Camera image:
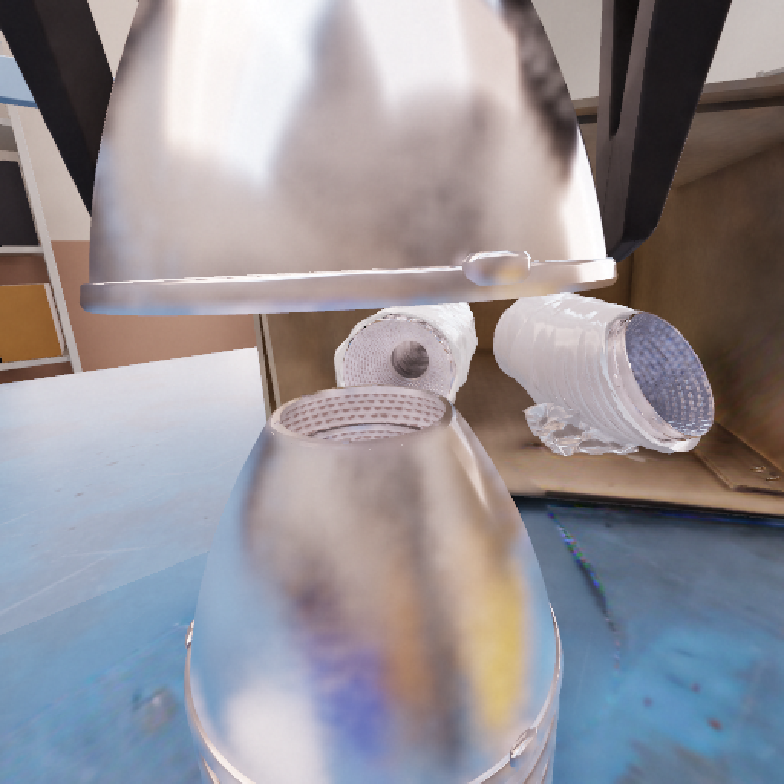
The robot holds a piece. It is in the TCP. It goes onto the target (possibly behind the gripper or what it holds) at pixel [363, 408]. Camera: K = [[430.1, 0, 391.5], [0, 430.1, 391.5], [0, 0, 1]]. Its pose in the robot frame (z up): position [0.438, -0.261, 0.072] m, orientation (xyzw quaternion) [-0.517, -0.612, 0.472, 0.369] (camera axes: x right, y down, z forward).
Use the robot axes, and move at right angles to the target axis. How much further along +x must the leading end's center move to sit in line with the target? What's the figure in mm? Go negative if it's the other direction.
-2.6

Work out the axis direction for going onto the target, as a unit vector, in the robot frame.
[0.00, 0.00, -1.00]

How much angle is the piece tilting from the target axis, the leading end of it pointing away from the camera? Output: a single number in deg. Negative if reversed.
-0.6

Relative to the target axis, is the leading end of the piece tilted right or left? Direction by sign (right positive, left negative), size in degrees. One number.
0.5

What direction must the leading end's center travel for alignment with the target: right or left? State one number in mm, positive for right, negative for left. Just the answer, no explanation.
-0.4

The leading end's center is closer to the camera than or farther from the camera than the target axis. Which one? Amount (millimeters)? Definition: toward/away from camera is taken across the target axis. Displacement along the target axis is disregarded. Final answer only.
2.8 mm closer

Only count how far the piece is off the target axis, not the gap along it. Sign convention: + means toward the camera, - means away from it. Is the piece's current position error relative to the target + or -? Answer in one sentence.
The error is +.

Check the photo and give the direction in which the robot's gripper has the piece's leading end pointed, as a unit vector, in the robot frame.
[0.01, 0.01, -1.00]

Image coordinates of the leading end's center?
(358, 289)

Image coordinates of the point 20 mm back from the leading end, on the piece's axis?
(349, 146)

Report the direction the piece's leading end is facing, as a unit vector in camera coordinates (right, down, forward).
[0.05, 0.96, 0.27]

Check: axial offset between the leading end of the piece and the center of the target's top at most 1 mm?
no

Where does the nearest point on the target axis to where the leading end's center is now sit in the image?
(356, 289)

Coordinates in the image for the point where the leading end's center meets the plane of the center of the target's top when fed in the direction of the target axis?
(365, 413)

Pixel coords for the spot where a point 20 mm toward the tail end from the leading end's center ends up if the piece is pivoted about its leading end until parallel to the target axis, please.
(350, 145)
